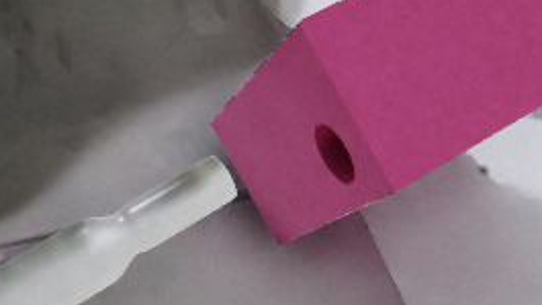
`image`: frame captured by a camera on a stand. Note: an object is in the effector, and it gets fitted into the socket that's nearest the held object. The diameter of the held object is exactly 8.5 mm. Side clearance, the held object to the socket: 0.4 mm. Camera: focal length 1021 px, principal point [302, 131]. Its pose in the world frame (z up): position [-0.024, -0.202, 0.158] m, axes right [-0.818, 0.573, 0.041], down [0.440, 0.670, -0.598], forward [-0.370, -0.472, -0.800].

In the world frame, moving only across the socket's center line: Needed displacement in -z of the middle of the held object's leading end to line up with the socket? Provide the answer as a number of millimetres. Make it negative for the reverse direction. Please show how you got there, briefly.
Move down in the image ≈ 4.4 mm, along [0.00, 0.87, -0.49]
Move away from the camera ≈ 8.2 mm, along [0.00, -0.49, -0.87]
z: 4.4 × -0.49 + 8.2 × -0.87 = -9.3 mm
=> 9.3
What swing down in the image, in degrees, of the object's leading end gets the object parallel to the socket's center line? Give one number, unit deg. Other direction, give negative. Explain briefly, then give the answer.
Leading end at [225, 175]
20 mm back along its center line: [84, 259]
If it were straight, that would be at [82, 252]
The difference has a component of 6.7 px down in the image
At about 8.44 px/mm, that's 6.7 / 8.44 = 0.8 mm
Its tail end leans asin(0.8 / 20) = 2° that way, so its leading end points up in the image
=> 2
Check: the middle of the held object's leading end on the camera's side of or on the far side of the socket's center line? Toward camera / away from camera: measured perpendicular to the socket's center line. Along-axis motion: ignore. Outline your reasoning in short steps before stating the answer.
Leading end at [225, 175], socket at [334, 154]
Gap along the axis ≈ 17.8 mm
Pushed straight in, it lands at [339, 113]
Its miss has a component of 24.1 px towards the camera
Scale that way ≈ 2.92 px/mm
Offset = 24.1 / 2.92 = 8.3 mm
=> Camera's side
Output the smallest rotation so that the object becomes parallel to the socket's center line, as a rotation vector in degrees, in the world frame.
[0, -4, -1]
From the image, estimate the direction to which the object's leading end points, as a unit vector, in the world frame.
[-1.00, -0.01, 0.06]
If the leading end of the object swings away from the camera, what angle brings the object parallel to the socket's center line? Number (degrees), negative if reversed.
3
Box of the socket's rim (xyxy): [314, 124, 354, 184]
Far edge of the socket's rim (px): [322, 159]
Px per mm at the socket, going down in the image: 7.2
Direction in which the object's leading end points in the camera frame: [0.81, -0.48, 0.33]
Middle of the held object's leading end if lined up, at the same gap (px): [226, 214]
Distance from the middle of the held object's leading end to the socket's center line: 9.4 mm
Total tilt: 4 deg
